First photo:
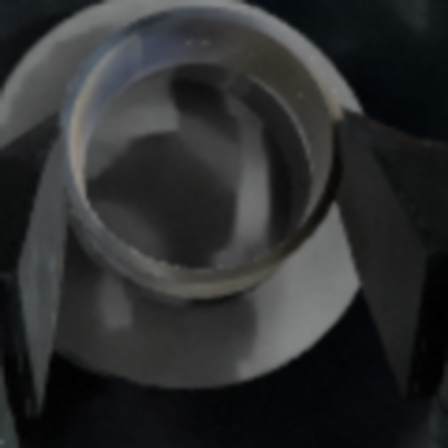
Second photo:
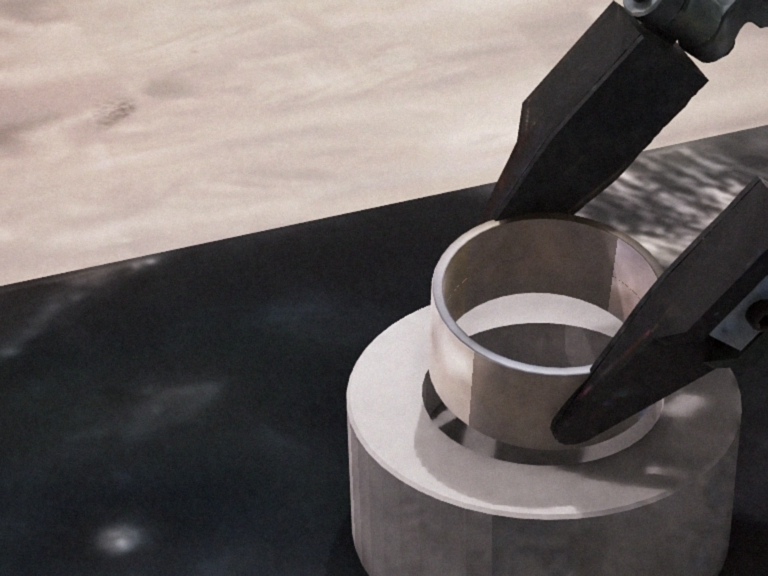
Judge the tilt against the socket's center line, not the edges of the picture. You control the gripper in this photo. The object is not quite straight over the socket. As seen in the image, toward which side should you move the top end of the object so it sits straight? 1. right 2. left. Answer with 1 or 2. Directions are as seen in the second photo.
2

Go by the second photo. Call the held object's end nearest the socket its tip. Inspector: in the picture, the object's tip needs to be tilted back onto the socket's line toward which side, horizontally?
Right

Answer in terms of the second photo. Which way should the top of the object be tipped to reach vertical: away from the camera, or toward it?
away

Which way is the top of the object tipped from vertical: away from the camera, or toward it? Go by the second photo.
toward
